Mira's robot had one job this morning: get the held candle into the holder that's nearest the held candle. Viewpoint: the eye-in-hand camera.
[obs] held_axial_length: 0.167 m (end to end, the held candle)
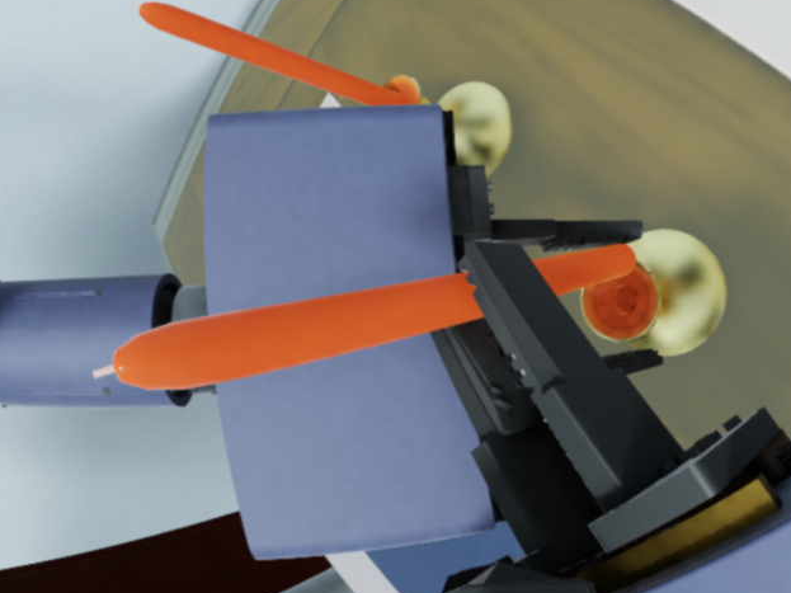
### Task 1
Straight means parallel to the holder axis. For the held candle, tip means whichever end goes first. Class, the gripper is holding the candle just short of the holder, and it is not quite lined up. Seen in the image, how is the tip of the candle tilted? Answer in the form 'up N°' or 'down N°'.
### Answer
up 6°

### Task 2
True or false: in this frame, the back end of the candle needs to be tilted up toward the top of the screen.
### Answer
True

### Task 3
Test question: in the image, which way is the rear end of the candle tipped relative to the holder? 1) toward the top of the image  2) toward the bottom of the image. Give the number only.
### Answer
2

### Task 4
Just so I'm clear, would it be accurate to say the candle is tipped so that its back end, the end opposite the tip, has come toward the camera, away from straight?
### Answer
No

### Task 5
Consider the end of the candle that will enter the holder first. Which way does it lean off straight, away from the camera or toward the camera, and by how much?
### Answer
Toward the camera, 7°

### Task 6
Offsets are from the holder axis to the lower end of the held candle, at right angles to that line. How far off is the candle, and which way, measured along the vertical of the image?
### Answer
15 mm toward the top

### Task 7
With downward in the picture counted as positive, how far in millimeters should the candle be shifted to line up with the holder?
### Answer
+15 mm

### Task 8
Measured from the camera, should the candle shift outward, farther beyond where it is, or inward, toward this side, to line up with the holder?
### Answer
Outward

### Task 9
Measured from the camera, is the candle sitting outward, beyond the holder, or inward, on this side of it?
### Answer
Inward
